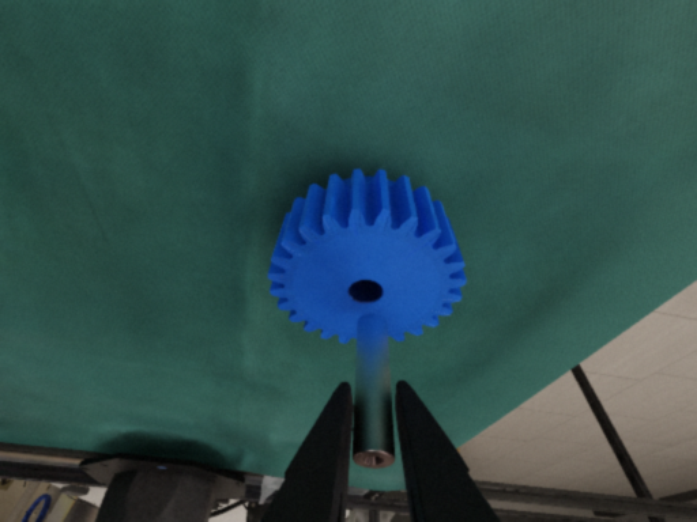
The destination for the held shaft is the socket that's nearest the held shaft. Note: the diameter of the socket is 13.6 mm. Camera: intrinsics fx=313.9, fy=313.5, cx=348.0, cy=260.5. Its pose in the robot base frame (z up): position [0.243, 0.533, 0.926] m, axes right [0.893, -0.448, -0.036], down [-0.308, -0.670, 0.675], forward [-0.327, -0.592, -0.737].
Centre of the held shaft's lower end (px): (372, 322)
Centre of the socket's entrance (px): (365, 292)
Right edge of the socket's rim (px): (381, 292)
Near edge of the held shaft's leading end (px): (372, 312)

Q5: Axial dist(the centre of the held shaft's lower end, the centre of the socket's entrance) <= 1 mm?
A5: No
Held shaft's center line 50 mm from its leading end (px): (373, 460)
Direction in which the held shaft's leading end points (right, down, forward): [0.05, -0.61, 0.79]
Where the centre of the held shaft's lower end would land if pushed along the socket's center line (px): (371, 301)

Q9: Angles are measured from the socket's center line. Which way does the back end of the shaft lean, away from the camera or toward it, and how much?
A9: Toward the camera, 4.8 degrees.

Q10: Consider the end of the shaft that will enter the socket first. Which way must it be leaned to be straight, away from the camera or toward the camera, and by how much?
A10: Toward the camera, 4.8°

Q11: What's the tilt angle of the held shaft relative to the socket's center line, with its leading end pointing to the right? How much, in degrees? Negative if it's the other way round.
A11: +0.7

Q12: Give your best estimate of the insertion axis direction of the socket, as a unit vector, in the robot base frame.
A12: [0.00, 0.00, -1.00]
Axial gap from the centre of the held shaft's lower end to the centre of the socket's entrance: 10.9 mm

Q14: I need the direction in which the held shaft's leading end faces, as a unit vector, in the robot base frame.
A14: [-0.02, -0.08, -1.00]

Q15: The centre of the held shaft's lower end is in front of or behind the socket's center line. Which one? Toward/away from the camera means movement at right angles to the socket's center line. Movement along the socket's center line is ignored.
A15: Behind

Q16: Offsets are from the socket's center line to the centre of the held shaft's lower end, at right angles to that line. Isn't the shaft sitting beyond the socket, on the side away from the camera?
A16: Yes
